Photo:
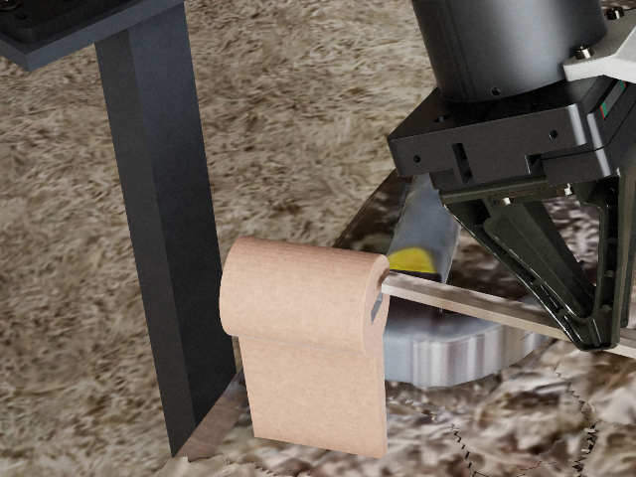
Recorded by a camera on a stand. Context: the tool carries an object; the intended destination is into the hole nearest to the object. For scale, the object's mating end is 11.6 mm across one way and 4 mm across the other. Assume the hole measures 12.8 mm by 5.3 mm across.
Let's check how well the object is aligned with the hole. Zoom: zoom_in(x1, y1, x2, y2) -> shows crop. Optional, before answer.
zoom_in(350, 220, 490, 360)
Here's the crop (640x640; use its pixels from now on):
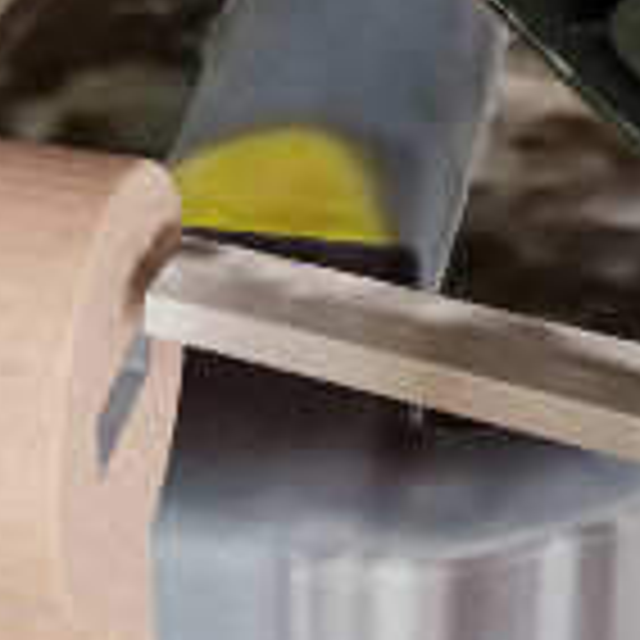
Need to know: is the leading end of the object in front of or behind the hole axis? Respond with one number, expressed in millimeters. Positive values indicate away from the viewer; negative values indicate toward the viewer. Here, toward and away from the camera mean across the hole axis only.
-3.0
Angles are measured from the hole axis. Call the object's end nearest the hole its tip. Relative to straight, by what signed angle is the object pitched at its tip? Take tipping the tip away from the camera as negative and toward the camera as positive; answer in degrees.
-3°
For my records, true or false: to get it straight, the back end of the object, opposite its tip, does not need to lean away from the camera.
False
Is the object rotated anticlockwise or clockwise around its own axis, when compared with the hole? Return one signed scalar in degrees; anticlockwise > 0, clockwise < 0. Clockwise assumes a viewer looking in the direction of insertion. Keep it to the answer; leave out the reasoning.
-12
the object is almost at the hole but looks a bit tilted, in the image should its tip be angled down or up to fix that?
its tip should be angled down.
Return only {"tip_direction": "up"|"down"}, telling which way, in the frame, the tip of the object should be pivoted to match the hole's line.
{"tip_direction": "down"}
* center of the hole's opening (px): (124, 393)
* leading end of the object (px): (159, 282)
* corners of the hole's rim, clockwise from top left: (144, 318), (147, 368), (103, 468), (100, 418)
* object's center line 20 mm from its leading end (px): (395, 341)
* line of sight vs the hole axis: 76 degrees
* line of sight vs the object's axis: 73 degrees
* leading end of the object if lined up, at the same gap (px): (152, 397)
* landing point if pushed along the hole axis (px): (131, 278)
